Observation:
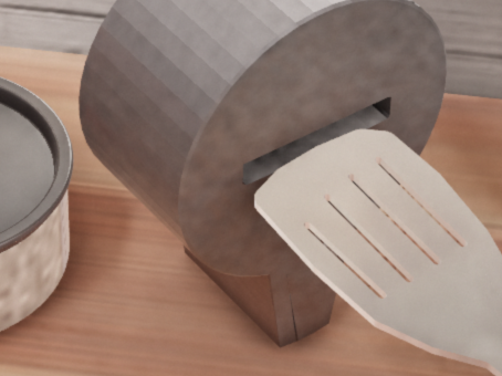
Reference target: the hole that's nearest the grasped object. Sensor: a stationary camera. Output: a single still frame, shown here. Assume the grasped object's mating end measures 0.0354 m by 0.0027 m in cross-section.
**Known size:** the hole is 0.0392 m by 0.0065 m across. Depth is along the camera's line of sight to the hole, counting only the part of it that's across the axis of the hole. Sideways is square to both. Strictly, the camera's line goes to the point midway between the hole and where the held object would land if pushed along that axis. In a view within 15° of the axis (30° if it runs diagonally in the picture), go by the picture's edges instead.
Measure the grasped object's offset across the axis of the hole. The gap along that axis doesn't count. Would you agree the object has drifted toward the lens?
Yes
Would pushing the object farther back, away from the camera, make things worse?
No
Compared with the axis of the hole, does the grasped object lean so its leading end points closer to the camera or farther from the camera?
Closer
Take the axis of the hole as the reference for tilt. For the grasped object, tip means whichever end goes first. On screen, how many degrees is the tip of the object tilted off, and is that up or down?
2°, up
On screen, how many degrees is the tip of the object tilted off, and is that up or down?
2°, up
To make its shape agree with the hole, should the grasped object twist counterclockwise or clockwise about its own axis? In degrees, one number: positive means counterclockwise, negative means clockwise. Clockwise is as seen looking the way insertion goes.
-6
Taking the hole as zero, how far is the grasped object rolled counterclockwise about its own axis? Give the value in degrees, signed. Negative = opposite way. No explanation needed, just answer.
6
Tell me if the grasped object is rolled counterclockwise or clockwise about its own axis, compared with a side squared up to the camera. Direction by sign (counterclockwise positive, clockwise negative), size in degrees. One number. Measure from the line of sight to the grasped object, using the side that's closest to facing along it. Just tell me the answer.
-28
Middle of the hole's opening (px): (317, 141)
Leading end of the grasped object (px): (307, 154)
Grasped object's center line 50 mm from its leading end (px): (460, 303)
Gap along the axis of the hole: 5 mm
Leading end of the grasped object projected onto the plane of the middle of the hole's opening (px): (293, 141)
